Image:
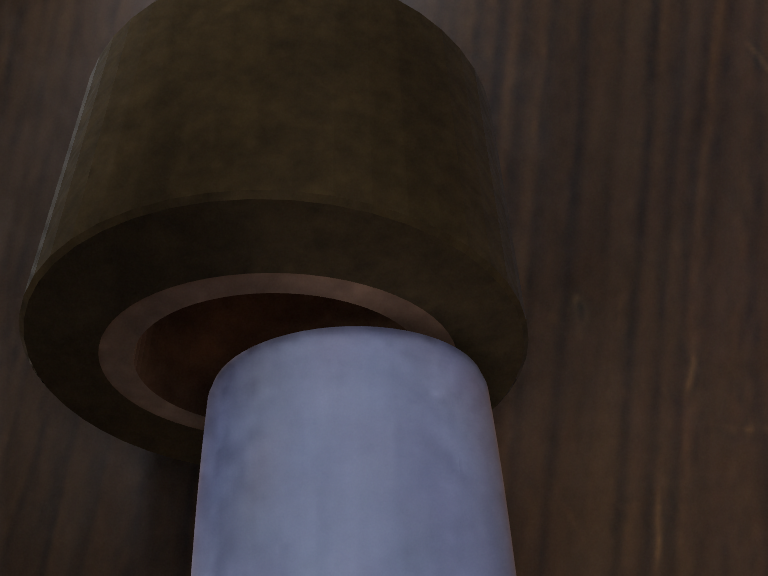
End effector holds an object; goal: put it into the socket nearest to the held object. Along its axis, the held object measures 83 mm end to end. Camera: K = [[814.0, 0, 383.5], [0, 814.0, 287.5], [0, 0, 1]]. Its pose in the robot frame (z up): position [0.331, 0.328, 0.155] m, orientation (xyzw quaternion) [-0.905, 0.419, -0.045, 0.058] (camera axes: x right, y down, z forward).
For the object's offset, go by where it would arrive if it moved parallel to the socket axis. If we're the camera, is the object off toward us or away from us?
away from us

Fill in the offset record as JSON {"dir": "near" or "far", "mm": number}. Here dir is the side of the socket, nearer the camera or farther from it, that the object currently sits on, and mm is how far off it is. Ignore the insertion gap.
{"dir": "far", "mm": 2.8}

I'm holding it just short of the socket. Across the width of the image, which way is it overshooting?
To the right.

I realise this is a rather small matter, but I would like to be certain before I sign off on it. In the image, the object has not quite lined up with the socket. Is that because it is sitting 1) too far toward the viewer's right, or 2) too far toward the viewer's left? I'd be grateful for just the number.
1

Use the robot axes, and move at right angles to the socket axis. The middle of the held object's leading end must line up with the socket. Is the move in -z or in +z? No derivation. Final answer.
+z

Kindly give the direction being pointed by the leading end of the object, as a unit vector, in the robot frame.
[0.63, 0.58, -0.51]

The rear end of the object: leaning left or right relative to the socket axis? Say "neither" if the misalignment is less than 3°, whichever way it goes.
neither

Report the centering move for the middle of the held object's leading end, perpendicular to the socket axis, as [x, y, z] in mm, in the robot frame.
[-4.3, 7.4, 2.9]

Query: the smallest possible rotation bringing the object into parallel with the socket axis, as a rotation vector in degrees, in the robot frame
[0, -1, -1]

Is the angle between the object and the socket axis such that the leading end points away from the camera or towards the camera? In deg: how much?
away, 1°
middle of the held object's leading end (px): (348,391)
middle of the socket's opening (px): (281,368)
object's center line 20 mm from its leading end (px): (353,543)
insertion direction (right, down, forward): [-0.03, -0.79, 0.61]
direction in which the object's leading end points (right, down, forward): [-0.05, -0.78, 0.63]
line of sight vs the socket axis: 58°
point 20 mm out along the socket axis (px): (272,522)
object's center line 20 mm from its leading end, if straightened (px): (349,545)
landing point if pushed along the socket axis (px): (348,381)
